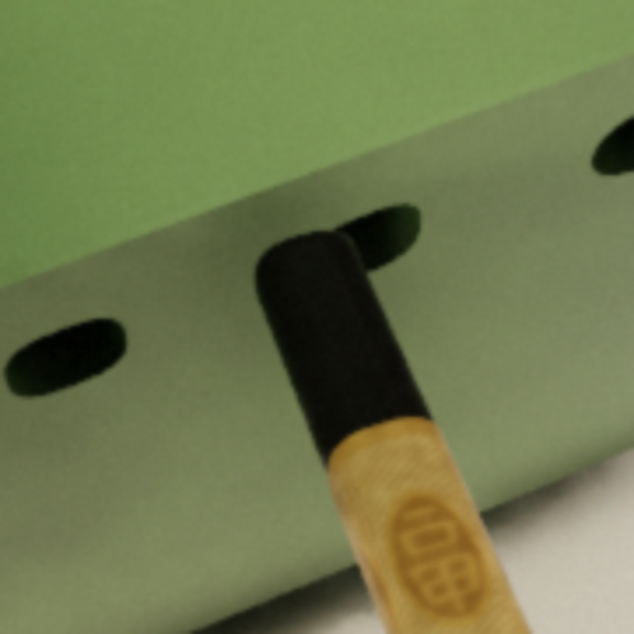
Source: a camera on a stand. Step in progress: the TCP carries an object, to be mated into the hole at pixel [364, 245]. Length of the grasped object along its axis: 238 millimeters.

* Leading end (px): (303, 266)
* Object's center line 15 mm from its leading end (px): (374, 433)
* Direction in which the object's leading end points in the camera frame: [-0.30, -0.65, 0.70]
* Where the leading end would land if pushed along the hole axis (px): (277, 213)
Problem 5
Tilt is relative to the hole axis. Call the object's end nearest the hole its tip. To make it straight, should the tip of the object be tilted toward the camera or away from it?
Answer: The tip should be tilted 19° toward the camera.
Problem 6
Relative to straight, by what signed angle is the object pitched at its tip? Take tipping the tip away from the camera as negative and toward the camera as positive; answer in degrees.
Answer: -19°
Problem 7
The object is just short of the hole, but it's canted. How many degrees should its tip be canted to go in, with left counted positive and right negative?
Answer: +2°
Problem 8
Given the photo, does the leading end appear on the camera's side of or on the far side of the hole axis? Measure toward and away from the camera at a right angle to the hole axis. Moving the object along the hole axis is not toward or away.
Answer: Camera's side
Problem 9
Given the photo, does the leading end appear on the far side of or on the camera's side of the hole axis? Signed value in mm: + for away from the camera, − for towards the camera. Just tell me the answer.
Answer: -10
